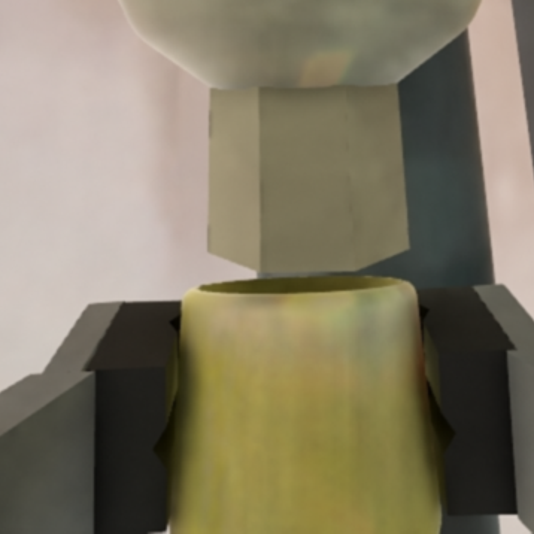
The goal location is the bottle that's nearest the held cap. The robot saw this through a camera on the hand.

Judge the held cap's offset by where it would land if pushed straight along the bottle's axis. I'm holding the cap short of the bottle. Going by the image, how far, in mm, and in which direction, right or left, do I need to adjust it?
1.6 mm, right
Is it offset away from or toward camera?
Away
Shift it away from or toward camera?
Toward
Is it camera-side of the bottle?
No.
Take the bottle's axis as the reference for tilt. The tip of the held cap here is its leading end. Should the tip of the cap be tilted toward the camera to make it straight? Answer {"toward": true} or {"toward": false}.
{"toward": true}
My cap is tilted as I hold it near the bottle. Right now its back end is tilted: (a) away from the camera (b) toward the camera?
b
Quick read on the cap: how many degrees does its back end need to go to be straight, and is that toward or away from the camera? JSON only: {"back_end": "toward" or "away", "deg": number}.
{"back_end": "away", "deg": 15.2}
